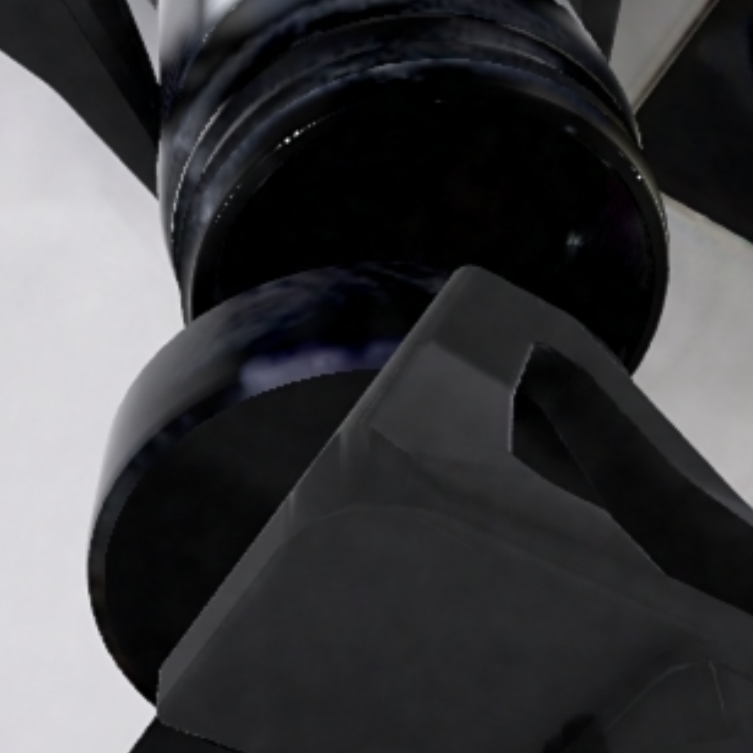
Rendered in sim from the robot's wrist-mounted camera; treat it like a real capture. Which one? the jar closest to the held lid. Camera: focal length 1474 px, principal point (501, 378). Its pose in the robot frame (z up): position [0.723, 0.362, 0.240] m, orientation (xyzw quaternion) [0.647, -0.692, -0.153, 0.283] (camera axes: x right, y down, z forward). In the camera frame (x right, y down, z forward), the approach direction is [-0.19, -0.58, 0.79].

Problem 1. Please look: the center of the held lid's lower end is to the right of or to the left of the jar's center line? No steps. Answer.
Left
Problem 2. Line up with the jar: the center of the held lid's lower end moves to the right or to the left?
Right
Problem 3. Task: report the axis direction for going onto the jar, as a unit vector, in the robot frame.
[0.00, 0.00, -1.00]
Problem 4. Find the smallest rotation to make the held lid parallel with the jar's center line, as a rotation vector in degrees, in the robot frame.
[6, 0, 0]
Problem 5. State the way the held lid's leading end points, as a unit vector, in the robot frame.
[0.00, -0.10, -1.00]
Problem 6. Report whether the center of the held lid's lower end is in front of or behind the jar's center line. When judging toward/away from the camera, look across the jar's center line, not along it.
Behind
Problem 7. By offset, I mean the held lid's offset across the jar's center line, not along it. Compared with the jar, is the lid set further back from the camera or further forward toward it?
Further back
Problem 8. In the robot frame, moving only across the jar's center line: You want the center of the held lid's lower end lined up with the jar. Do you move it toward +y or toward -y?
-y
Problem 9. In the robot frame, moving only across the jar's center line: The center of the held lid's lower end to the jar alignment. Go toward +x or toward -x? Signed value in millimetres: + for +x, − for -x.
17.3
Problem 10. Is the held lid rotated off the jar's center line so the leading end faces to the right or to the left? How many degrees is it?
Right, 5.6 degrees
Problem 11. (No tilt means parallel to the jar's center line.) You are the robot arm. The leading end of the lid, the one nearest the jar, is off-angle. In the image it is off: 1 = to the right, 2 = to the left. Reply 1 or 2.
1
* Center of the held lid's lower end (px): (384, 493)
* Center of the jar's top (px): (437, 306)
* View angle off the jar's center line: 34.0 degrees
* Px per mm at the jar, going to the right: 8.4
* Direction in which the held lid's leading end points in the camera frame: [-0.09, -0.58, 0.81]
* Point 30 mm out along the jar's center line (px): (484, 463)
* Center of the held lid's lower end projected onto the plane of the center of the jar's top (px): (371, 430)
